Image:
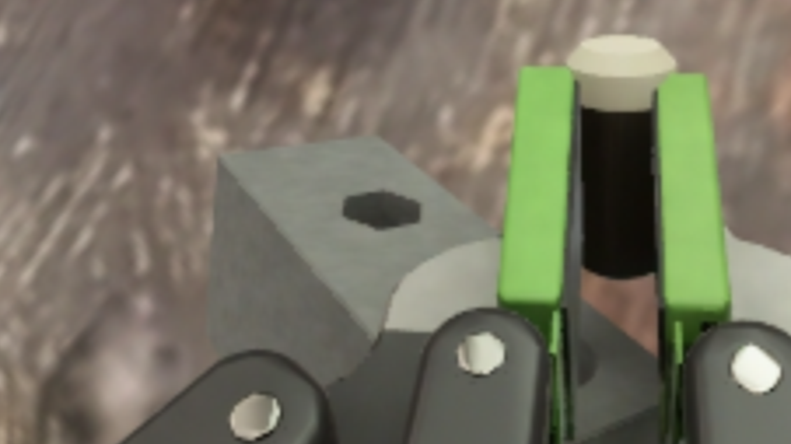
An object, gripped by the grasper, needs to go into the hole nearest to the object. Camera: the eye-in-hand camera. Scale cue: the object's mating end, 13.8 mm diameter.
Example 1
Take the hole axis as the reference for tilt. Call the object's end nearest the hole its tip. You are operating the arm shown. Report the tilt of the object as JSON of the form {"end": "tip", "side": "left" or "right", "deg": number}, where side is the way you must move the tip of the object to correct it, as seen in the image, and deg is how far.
{"end": "tip", "side": "left", "deg": 8.2}
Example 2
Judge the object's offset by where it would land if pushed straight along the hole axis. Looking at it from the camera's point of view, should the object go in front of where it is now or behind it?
front
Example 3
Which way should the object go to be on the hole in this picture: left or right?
left
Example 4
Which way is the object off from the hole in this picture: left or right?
right
